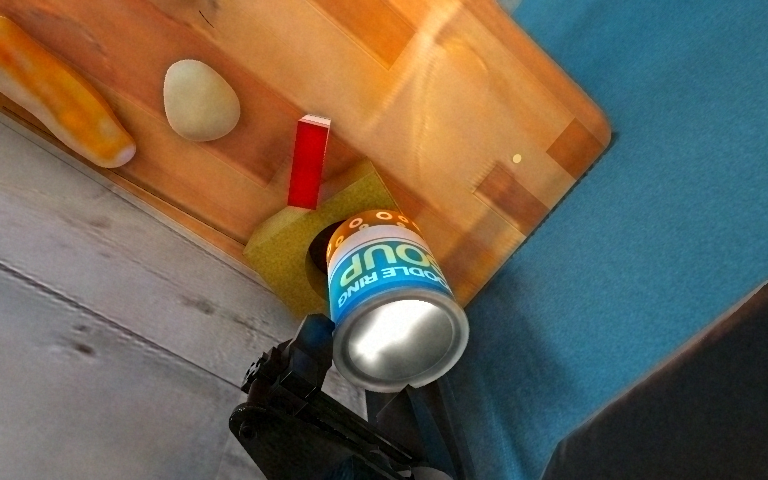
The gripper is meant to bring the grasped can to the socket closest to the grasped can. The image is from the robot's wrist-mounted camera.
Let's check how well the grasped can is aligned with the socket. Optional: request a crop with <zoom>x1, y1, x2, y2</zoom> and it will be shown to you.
<zoom>250, 60, 520, 330</zoom>
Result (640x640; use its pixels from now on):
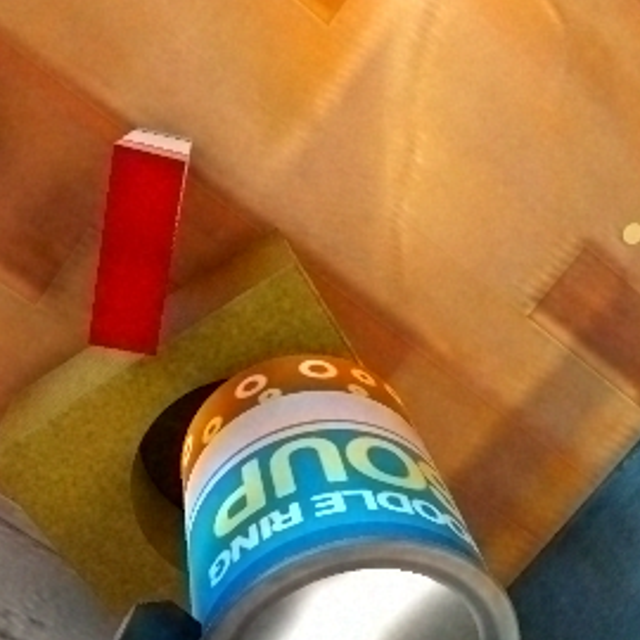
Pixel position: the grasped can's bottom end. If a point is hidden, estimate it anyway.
(299, 460)
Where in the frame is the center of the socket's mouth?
(248, 486)
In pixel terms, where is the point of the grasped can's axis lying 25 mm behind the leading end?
(314, 513)
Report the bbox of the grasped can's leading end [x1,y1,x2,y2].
[182, 354, 414, 554]
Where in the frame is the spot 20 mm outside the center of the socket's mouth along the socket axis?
(253, 519)
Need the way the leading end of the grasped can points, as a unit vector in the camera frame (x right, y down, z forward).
[-0.16, -0.49, 0.85]
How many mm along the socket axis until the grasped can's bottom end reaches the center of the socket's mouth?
8 mm
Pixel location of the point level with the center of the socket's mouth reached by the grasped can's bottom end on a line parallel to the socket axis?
(296, 449)
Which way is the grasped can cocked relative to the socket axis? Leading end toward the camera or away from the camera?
Toward
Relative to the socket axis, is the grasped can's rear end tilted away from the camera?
Yes
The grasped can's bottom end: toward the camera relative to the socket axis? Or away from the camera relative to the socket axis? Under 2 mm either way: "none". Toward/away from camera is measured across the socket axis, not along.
Toward
